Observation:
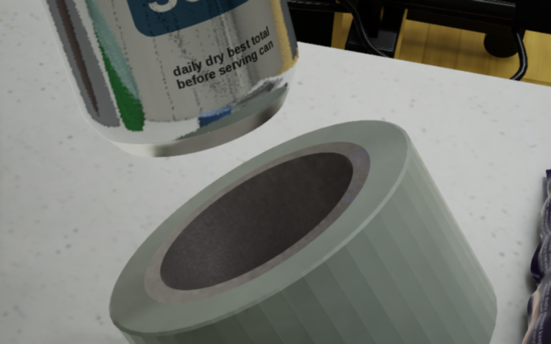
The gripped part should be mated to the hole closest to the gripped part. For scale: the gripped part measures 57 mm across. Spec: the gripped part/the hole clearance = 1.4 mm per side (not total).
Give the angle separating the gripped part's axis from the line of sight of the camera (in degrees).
68°
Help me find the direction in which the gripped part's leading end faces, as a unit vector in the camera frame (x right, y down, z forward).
[0.24, 0.86, 0.45]
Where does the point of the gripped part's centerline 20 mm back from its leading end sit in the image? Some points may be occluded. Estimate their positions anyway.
(178, 43)
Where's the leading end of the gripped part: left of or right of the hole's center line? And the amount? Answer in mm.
right, 3 mm
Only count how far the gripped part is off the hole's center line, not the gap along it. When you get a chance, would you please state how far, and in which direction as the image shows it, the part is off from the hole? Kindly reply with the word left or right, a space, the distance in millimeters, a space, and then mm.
right 3 mm
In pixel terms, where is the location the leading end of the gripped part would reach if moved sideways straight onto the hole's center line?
(191, 117)
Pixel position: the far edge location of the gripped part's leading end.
(185, 85)
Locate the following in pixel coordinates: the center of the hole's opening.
(254, 217)
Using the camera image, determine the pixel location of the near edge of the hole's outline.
(278, 255)
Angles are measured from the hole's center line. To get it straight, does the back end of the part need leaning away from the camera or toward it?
Away from the camera
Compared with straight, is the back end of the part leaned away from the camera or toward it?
Toward the camera
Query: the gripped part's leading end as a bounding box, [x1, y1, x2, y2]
[113, 74, 288, 159]
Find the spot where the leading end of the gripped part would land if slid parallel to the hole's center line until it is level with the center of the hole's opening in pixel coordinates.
(264, 215)
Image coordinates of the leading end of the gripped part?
(200, 114)
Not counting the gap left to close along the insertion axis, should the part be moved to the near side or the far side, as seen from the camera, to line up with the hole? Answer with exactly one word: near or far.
far
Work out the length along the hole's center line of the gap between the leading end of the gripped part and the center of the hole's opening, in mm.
33 mm
